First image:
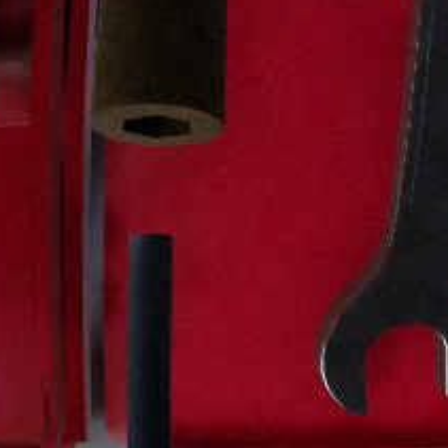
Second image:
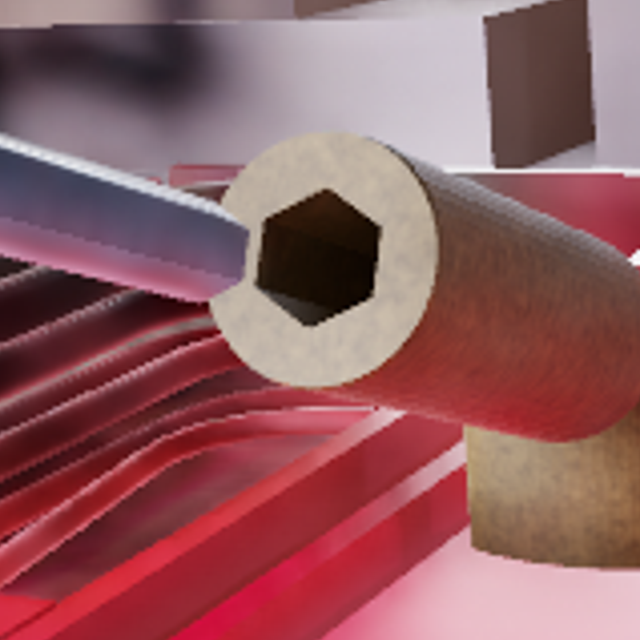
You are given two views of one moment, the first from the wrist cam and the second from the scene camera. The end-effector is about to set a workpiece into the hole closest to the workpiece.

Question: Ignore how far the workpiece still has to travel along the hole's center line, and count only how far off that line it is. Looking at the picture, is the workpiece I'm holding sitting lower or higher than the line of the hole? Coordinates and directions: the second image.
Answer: lower

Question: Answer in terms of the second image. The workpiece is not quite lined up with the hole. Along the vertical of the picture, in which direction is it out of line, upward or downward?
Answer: Downward

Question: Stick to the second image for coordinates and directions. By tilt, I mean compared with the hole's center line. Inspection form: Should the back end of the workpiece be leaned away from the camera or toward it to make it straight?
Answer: The back end should be leaned 2° away from the camera.

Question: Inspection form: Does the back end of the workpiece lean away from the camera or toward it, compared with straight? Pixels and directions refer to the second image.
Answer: The back end leans 2° toward the camera.
